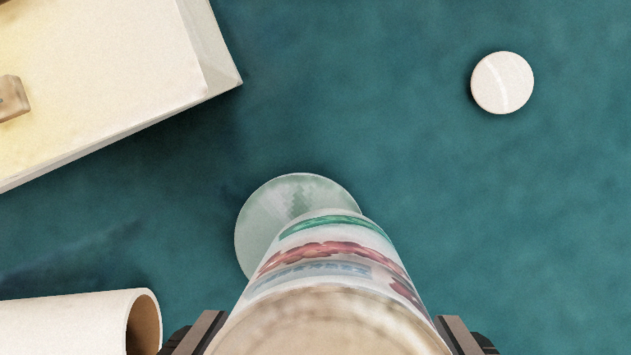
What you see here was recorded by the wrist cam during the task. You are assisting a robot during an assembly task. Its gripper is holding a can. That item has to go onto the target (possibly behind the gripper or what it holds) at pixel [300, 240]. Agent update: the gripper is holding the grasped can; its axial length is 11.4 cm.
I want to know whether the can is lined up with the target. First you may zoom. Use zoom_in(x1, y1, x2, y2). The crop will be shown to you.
zoom_in(130, 35, 450, 355)
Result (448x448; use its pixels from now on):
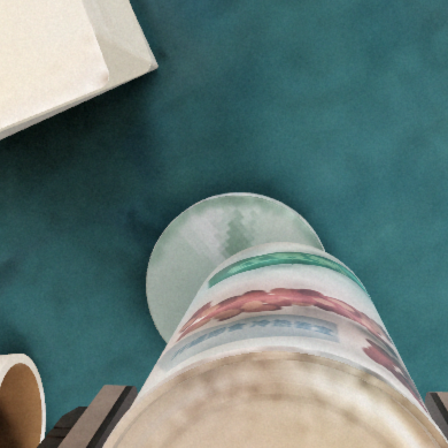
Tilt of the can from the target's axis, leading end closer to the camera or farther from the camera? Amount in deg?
farther, 0.6 deg
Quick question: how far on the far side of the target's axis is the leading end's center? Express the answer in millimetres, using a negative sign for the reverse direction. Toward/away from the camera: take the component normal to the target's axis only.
+12.0
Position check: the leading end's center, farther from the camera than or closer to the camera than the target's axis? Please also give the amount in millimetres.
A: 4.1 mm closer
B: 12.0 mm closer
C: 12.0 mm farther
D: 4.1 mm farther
C
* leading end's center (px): x=282, y=336
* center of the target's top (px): x=238, y=287
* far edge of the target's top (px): x=226, y=378
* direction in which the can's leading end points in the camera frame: [0.04, -0.09, 1.00]
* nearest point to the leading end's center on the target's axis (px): x=236, y=295
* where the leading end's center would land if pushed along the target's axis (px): x=282, y=327
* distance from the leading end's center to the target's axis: 21.1 mm
